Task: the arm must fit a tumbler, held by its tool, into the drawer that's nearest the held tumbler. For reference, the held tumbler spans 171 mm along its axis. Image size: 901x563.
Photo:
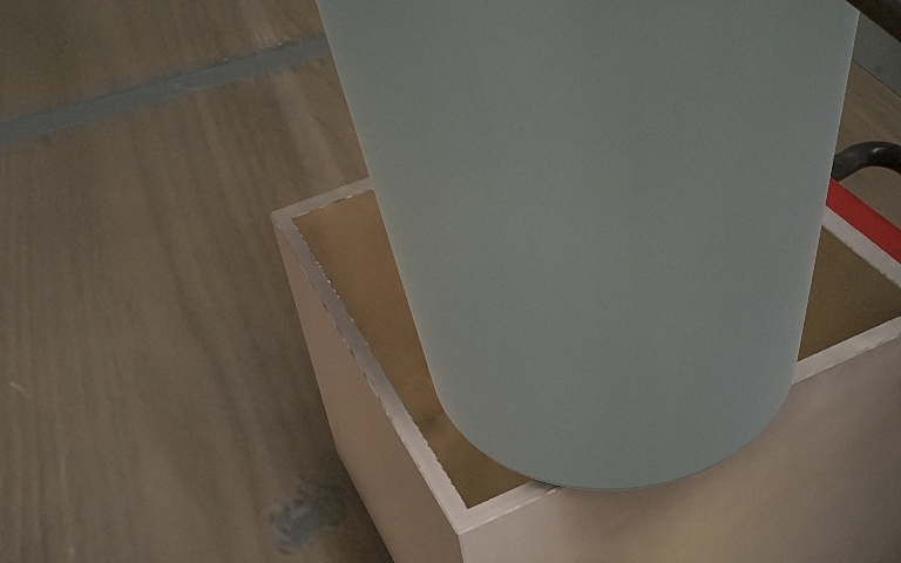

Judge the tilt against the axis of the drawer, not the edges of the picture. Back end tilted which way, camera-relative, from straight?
Toward the camera.
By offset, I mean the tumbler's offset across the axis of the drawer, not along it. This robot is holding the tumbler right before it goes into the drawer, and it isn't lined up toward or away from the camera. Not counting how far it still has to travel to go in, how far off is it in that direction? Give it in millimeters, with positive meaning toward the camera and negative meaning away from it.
+33.2 mm
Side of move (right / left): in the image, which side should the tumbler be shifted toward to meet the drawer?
Left
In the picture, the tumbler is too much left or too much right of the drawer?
Too much right
